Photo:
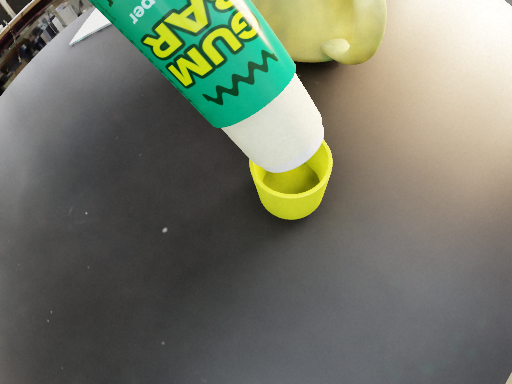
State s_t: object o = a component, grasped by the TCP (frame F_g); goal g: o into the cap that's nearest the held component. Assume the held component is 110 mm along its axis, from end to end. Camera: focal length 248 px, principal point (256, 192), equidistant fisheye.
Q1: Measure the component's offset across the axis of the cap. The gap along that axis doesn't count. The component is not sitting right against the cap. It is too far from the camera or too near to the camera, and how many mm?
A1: Too far from the camera, by 0.7 mm.
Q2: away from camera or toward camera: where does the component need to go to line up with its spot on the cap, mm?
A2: toward camera, 0.7 mm
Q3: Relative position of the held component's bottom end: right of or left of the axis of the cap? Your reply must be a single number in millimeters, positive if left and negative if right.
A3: -0.1
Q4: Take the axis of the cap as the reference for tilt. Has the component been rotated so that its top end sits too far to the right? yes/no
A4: no
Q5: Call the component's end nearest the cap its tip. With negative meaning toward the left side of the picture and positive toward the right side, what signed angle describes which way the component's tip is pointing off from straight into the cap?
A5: +28°
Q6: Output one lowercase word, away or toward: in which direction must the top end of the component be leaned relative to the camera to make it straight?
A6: toward
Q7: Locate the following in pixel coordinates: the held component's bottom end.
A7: (291, 144)
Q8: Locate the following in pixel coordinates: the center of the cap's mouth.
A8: (290, 158)
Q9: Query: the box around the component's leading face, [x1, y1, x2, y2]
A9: [260, 119, 324, 173]
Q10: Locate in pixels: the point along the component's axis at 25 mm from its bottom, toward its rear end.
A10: (247, 87)
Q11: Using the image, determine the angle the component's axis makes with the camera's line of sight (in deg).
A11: 55 degrees
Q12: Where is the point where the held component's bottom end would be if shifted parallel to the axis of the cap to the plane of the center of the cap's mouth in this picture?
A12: (291, 157)
